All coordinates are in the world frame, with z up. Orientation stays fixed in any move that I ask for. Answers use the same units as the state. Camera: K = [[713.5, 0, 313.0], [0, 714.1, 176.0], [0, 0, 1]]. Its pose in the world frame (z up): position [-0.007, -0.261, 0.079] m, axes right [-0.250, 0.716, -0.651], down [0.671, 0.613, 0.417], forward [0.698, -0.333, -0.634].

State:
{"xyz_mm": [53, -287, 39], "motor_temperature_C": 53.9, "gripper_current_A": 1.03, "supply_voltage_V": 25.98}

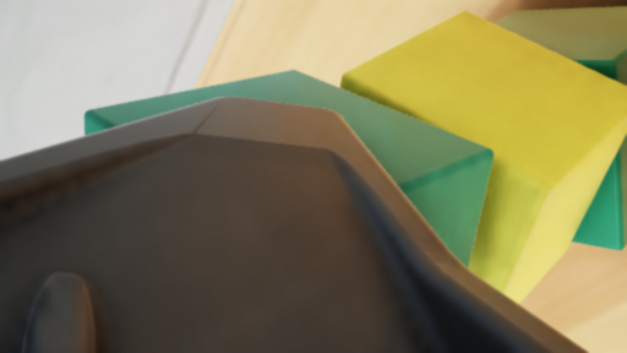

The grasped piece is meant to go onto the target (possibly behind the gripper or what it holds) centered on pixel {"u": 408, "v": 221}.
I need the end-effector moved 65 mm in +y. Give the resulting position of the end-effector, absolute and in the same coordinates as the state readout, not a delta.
[53, -222, 39]
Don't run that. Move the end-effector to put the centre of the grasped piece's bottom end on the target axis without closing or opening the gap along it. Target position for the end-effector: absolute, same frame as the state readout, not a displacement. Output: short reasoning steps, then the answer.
Now at [53, -287, 39]
Move by [2, 3, 0]
x: 53 + 2 = 55
y: -287 + 3 = -284
z: 39 + 0 = 39
So: [55, -284, 39]
